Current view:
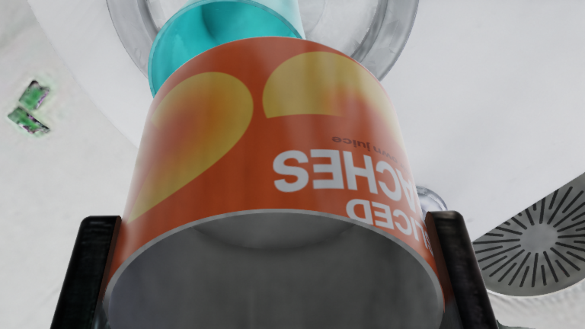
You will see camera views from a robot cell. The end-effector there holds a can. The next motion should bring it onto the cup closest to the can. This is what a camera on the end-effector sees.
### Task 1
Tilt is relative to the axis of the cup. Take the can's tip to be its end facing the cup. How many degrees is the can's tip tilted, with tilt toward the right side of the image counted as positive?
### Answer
-5°
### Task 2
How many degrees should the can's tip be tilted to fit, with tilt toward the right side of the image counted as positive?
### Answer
5°
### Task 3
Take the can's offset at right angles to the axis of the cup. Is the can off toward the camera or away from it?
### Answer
away
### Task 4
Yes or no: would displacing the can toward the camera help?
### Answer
Yes
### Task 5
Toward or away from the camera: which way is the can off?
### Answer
Away from the camera
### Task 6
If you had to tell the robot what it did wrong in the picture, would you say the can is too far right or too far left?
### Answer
I'd say it's too far right.
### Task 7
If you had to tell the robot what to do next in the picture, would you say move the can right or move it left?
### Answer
I'd say move it left.
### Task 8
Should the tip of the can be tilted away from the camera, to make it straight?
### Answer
Yes
